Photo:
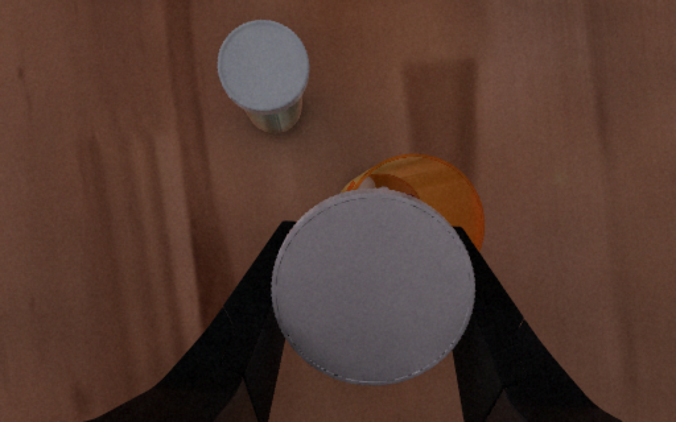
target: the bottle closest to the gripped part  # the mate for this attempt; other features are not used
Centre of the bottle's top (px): (414,225)
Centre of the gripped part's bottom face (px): (371,284)
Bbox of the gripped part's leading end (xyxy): [274, 187, 470, 373]
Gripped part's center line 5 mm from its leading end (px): (372,291)
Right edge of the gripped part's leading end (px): (469,286)
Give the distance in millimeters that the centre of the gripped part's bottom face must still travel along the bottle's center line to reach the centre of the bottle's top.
Unclear from nearly end-on: probably 21 to 37 mm. A look from the side would settle it.
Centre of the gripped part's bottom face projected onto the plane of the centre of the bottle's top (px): (359,269)
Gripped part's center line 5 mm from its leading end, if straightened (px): (374,287)
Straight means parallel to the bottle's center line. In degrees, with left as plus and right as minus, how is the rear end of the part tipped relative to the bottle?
+5.8°
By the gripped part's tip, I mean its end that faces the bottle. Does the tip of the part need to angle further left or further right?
Further left
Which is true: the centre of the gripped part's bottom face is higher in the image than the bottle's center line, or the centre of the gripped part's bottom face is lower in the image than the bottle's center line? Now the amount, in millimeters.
Lower, 12.6 mm
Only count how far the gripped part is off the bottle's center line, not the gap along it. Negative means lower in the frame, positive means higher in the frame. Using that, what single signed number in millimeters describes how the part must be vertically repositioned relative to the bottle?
+12.6 mm
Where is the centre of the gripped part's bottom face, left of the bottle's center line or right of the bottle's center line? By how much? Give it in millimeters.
Left, 16.1 mm
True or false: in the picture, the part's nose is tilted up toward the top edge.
True
